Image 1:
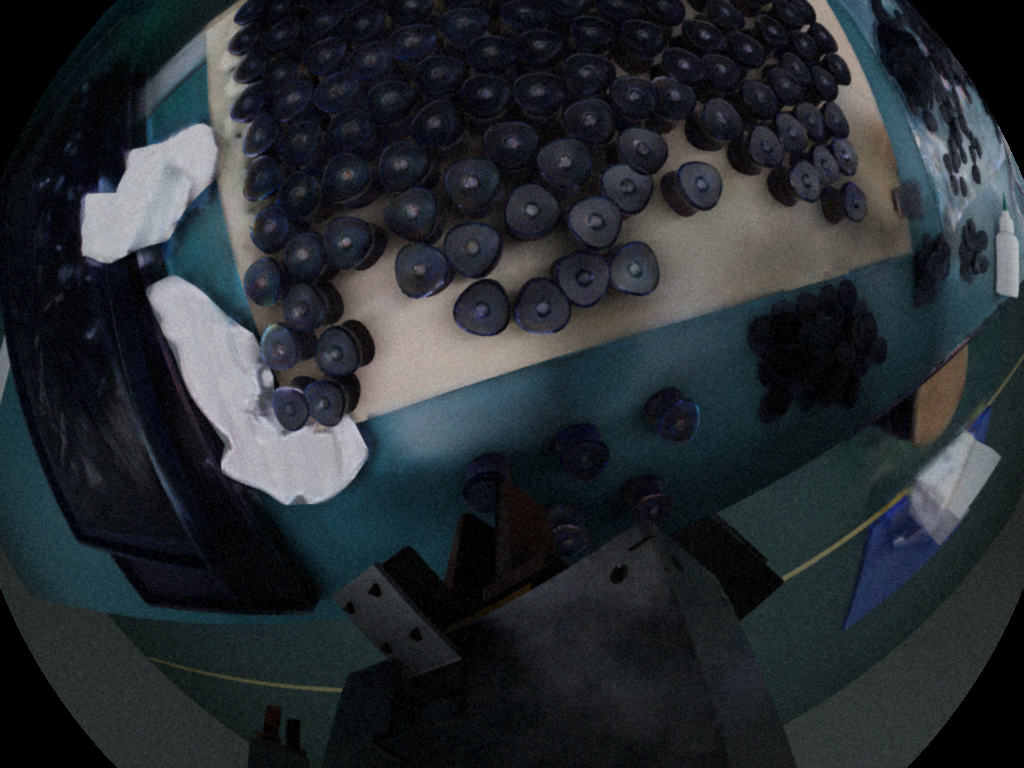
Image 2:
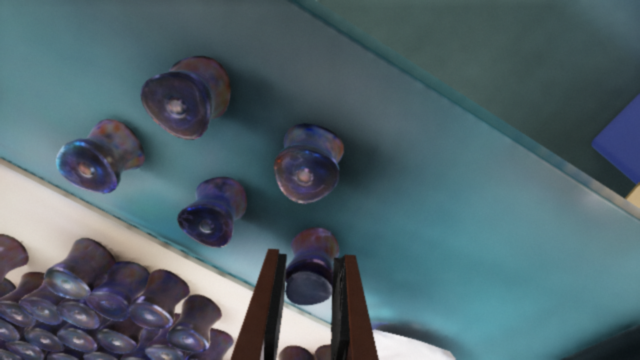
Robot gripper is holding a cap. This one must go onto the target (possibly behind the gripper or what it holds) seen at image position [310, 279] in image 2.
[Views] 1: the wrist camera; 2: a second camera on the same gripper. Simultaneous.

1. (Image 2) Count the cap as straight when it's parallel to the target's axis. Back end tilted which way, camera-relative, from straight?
Toward the camera.

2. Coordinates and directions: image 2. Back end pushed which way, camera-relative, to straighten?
Away from the camera.

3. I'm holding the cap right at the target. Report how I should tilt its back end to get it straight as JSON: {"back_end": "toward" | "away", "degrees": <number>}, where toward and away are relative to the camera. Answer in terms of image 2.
{"back_end": "away", "degrees": 4}

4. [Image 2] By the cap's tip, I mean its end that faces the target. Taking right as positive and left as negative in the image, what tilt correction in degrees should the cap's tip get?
5°

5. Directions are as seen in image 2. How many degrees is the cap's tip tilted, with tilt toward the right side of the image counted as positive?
-5°
